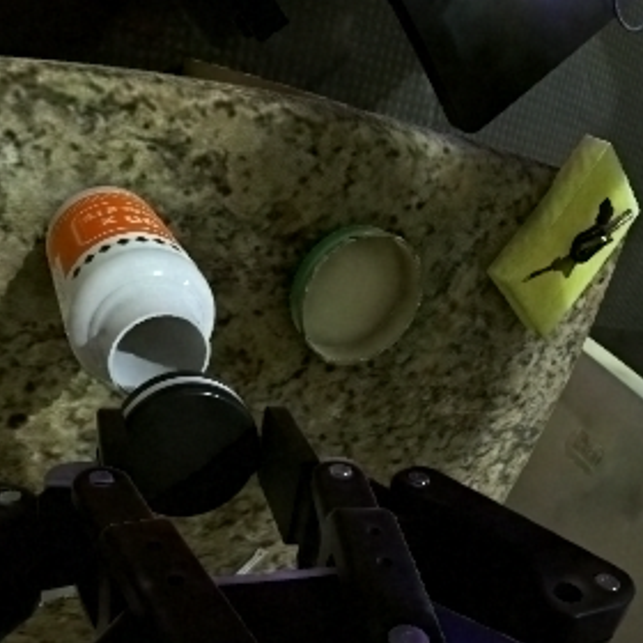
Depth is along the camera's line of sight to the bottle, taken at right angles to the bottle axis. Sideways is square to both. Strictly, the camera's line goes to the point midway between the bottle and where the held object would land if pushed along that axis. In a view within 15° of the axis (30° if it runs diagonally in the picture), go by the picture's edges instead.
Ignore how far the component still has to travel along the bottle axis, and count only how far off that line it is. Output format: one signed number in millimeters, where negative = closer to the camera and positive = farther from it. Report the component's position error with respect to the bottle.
14.0
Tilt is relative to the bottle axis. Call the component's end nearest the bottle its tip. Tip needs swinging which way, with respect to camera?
Toward the camera.
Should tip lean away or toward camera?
toward
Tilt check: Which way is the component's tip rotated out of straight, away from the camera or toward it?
The tip is rotated 14° away from the camera.
